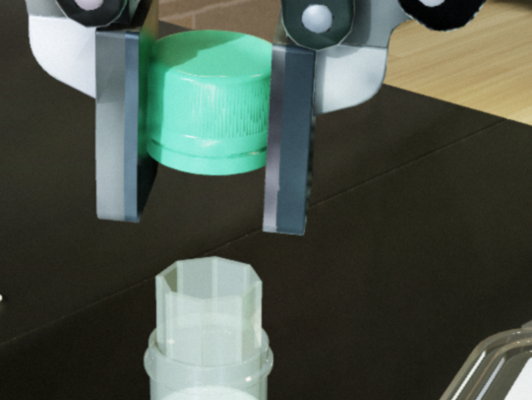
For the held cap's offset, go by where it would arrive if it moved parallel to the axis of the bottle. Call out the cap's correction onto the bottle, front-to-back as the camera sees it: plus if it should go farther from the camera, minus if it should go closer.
+4.1 mm

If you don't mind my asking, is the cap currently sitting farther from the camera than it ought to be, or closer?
closer

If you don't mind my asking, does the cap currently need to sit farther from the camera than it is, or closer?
farther

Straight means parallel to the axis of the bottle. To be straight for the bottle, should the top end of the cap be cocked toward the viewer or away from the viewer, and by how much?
Away from the viewer, 4°

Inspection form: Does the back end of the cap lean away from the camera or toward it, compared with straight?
The back end leans 4° toward the camera.

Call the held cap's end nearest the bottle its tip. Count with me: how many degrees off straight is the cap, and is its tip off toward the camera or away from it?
4 degrees, away from the camera.

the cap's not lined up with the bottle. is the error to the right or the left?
to the right

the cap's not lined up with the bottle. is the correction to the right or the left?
to the left

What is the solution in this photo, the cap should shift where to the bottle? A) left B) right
A

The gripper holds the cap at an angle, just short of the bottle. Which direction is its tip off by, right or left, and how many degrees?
Left, 2 degrees
